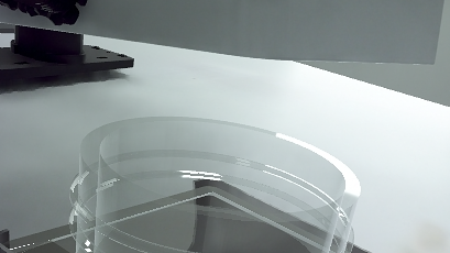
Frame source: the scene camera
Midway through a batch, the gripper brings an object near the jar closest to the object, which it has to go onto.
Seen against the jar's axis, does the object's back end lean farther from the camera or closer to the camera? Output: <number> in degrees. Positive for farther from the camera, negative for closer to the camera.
6
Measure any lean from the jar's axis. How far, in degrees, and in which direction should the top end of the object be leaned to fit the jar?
7° to the right
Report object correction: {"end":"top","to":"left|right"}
{"end":"top","to":"right"}
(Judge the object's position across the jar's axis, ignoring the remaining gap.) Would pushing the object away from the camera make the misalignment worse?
Yes
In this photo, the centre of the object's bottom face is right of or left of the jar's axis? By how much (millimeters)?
left, 3.1 mm
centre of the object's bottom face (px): x=232, y=44
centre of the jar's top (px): x=231, y=159
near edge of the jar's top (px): x=224, y=219
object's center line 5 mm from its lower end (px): x=233, y=14
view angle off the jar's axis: 70°
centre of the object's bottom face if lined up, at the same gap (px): x=249, y=49
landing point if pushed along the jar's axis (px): x=215, y=154
